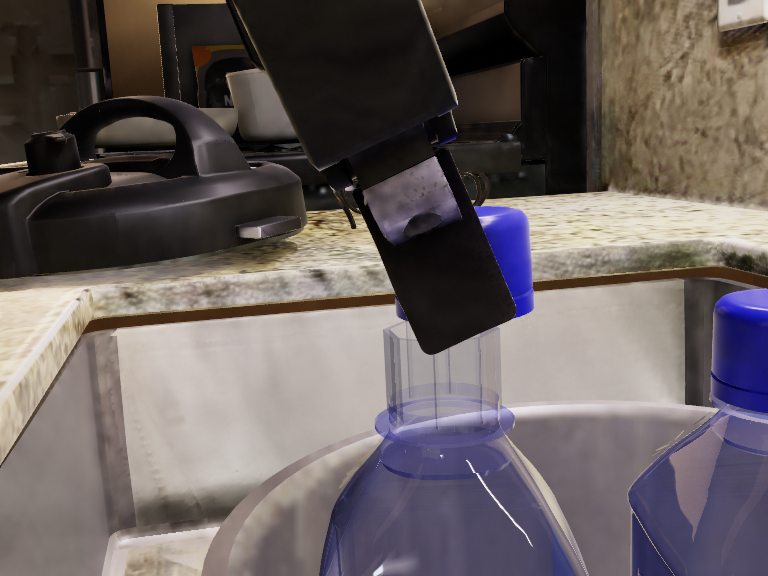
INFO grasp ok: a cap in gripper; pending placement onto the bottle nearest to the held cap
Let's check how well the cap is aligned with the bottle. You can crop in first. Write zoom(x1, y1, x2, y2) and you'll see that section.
zoom(300, 160, 560, 420)
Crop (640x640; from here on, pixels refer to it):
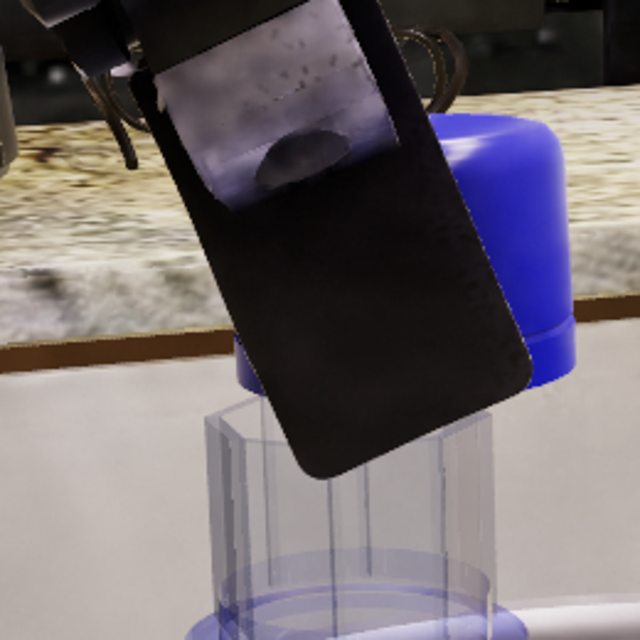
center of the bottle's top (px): (347, 415)
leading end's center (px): (405, 367)
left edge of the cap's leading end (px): (236, 376)
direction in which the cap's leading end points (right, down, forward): [0.07, 0.98, 0.18]
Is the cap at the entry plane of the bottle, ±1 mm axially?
no
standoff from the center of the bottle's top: 3.0 mm
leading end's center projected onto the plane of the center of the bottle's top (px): (406, 398)
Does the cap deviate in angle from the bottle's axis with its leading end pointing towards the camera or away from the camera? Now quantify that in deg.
0.2 degrees away
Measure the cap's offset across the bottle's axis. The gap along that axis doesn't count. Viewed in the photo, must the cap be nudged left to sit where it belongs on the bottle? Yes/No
Yes
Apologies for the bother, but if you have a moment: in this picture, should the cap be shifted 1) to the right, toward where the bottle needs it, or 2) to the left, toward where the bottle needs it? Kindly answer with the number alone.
2
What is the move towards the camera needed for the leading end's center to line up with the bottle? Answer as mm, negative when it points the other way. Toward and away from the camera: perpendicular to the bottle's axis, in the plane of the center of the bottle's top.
6.1
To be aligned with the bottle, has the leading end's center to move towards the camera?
yes
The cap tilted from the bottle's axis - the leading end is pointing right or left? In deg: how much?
1.1 degrees right
